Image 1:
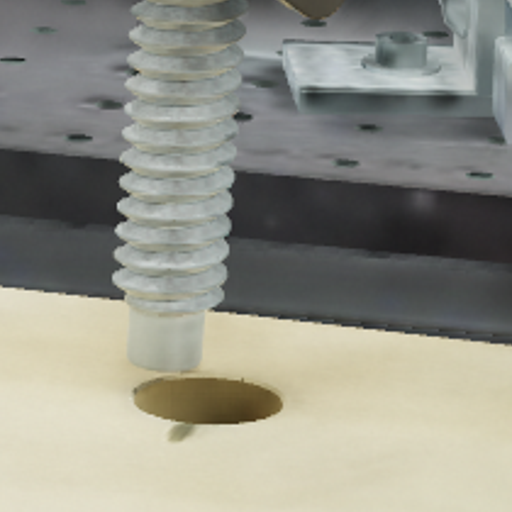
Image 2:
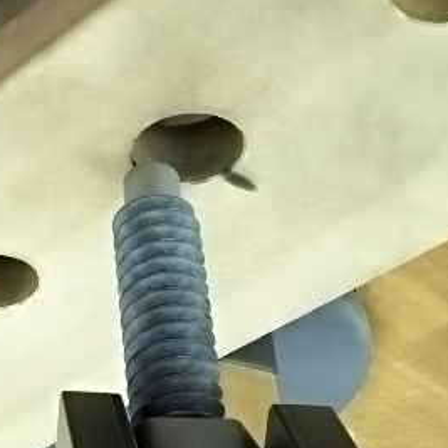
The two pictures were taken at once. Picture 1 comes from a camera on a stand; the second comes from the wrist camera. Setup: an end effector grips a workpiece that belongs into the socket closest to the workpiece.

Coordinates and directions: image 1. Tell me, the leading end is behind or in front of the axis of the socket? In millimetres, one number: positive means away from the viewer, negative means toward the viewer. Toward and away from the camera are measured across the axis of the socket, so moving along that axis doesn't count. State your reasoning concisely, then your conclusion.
Image 1: leading end at [163, 362], socket at [208, 399]
Image 2: leading end at [150, 177], socket at [188, 150]
Let g be the gap along the axis, d the offset away from image 1's camera, and s the offset to the right in image 1
s ≈ -4.5 mm
In image 1 it looks 3.4 mm out along the axis: 0.94 g + 0.33 d = 3.4
In image 2 it looks -5.2 mm across the axis (right is positive): -0.8 d + 0.6 s = -5.2
Solving: g = 2.5 mm, d = 3.1 mm
=> 3.1

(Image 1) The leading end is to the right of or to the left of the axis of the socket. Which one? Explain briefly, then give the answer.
Leading end at [163, 362], socket at [208, 399]
Gap along the axis ≈ 2.5 mm
Pushed straight in, it lands at [162, 386]
Its miss has a component of 46.3 px to the left
Scale that way ≈ 10.37 px/mm
Offset = 46.3 / 10.37 = 4.5 mm
=> left

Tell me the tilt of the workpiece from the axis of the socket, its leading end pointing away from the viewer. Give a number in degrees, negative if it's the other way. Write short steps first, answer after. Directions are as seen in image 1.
If it were straight, the workpiece would be seen about 71° from end-on
It's seen about 72° from end-on
Its tail end leans 72 - 71 = 1° away from the viewer, so its leading end points toward the viewer
=> -1
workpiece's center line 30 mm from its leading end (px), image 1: [185, 63]
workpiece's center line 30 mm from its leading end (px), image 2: [172, 373]
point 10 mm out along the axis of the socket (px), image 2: [195, 212]
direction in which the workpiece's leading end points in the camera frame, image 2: [0.00, -0.78, 0.63]
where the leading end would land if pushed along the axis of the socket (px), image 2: [148, 162]

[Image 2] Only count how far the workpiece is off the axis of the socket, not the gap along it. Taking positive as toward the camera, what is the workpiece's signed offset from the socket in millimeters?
-1.7 mm

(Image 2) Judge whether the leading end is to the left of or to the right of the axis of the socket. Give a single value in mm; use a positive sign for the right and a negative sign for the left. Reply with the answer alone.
-5.2

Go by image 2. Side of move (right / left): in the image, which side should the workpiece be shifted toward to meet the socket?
Right
